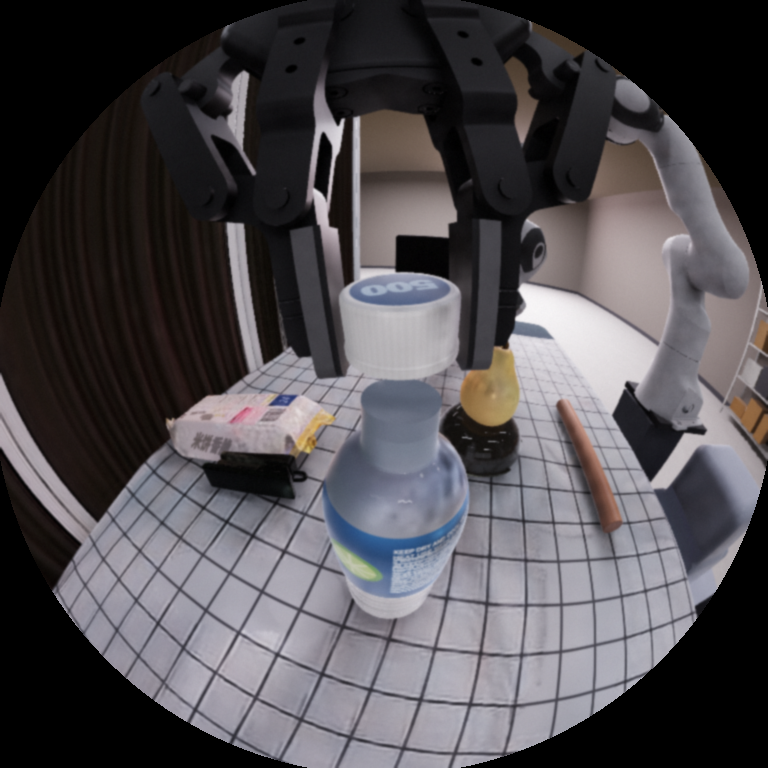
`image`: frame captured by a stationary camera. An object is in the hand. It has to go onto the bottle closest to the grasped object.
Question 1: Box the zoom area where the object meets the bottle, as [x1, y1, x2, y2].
[340, 290, 550, 500]
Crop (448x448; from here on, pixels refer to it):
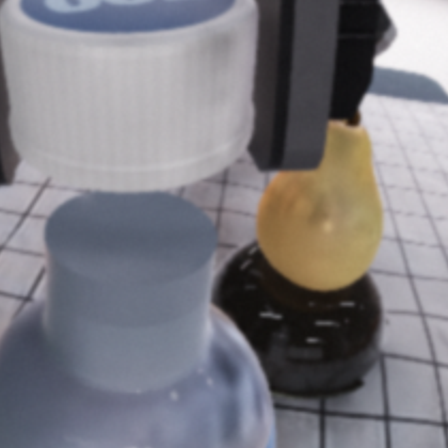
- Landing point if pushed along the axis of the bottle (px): (127, 229)
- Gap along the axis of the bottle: 17 mm
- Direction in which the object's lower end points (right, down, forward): [0.06, 0.78, 0.62]
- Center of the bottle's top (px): (131, 230)
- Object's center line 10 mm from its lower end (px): (129, 48)

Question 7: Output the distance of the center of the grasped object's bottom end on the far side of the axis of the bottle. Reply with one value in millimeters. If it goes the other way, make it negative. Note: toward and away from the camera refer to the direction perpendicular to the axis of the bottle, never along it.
0

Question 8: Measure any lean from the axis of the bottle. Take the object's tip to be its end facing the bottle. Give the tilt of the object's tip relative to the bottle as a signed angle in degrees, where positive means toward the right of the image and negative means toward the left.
+3°

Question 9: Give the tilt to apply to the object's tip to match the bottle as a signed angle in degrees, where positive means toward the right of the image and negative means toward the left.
-3°

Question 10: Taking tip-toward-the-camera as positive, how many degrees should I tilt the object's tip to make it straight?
8 degrees

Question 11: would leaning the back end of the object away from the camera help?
yes
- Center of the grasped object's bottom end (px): (131, 119)
